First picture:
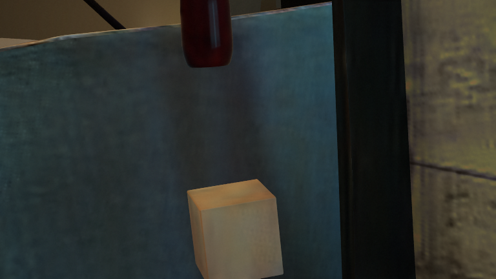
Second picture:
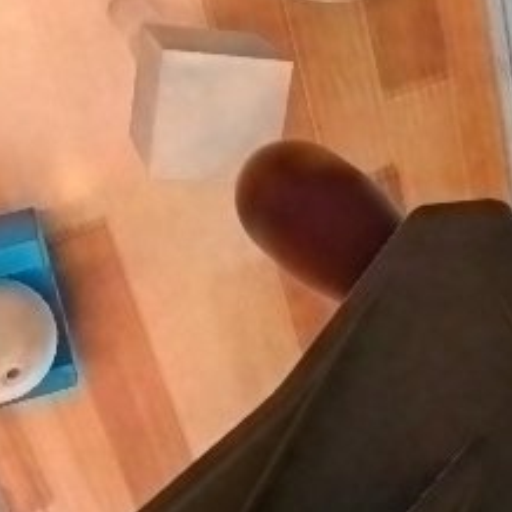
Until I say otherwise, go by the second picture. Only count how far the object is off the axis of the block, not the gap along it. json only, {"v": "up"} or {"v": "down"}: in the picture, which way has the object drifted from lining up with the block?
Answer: {"v": "up"}
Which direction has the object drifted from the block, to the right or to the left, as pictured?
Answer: It has drifted to the left.
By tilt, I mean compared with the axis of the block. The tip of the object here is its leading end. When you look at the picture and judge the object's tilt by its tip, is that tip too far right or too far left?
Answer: The tip is too far left.
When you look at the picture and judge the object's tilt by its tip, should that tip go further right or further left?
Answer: The tip should go further right.
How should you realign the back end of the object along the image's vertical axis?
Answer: Tilt it down
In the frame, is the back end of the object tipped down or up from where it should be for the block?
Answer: up
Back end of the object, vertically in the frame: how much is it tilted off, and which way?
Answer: 3°, up
